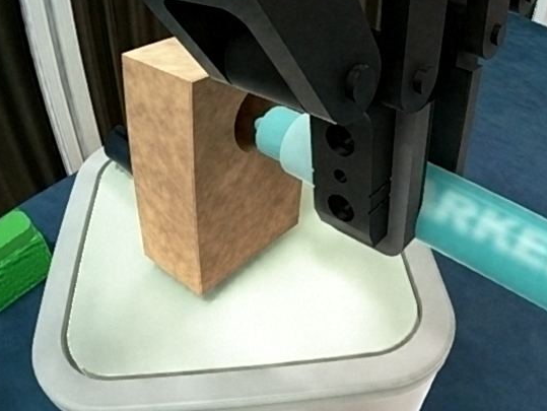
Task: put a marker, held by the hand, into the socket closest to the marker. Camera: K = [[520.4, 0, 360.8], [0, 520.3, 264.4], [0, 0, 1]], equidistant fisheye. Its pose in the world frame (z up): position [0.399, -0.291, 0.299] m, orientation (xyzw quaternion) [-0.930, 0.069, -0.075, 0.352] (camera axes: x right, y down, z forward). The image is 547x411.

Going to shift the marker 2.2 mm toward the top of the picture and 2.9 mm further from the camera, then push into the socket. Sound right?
Not yet. Tilt the marker's rear end 2.8° further from the camera, pivoting on its leading end. Then make that move, and push it straight in.
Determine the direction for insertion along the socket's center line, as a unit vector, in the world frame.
[-0.71, 0.70, 0.00]
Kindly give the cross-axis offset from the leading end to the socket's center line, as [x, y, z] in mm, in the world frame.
[2.5, 2.5, -0.2]
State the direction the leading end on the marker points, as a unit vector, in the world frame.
[-0.69, 0.72, -0.04]
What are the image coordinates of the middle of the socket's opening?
(262, 116)
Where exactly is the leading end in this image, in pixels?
(256, 122)
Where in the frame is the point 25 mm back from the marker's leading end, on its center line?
(328, 155)
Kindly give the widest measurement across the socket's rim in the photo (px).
79
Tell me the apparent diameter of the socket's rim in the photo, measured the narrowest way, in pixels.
46
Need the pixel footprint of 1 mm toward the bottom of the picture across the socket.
3.6
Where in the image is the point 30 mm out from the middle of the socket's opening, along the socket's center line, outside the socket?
(350, 156)
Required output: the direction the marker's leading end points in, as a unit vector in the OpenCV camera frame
[-0.81, -0.46, 0.36]
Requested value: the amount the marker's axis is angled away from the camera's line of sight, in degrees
51.3
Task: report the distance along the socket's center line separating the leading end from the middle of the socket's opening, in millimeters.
1.3
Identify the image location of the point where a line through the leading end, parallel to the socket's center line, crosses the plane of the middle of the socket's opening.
(253, 120)
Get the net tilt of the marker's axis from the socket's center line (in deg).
2.8
